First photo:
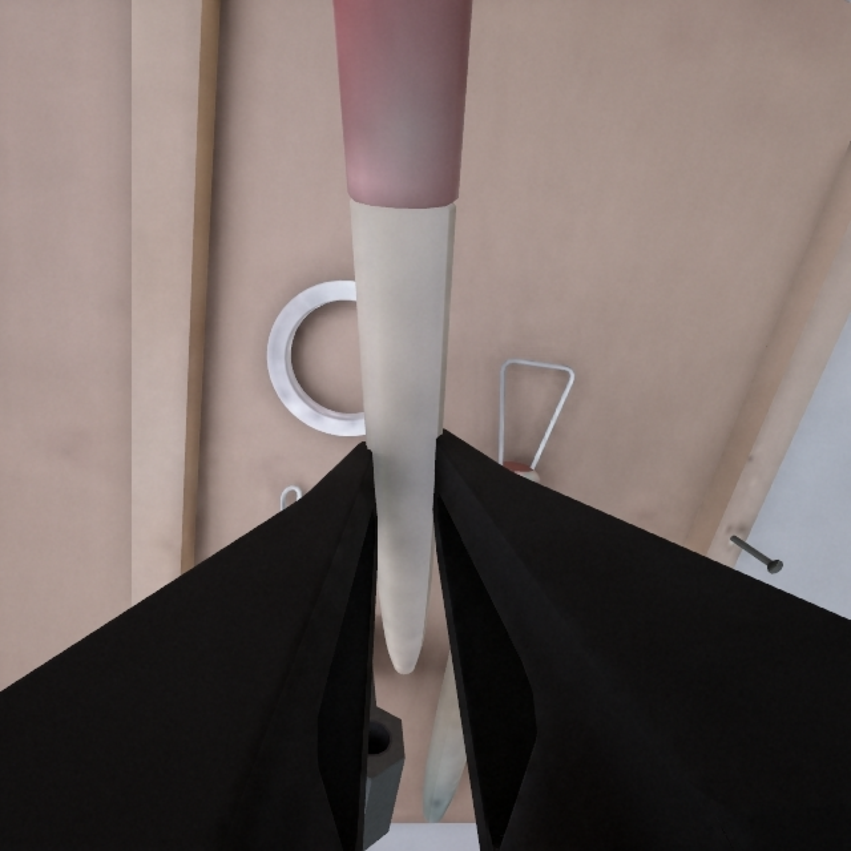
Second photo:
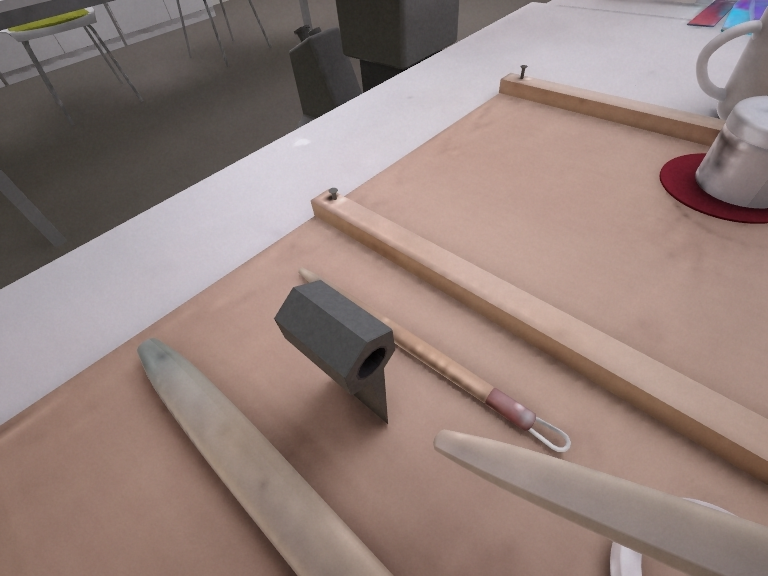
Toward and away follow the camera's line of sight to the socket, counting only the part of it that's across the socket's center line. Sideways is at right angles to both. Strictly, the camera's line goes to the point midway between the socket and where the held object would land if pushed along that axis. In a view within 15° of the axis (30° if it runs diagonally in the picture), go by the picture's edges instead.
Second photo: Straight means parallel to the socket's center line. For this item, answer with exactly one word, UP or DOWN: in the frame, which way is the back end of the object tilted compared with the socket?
UP
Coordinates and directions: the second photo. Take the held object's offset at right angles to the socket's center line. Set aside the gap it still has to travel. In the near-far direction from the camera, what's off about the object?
It's too near the camera.
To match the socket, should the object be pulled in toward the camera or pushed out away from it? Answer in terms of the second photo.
Pushed out
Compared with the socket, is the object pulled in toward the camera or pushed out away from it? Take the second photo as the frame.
Pulled in
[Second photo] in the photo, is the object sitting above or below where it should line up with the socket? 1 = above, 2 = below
2
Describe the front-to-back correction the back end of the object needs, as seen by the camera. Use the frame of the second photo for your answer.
Leaning away from the camera
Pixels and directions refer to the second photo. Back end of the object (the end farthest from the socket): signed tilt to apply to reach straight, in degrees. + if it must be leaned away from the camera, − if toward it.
18°
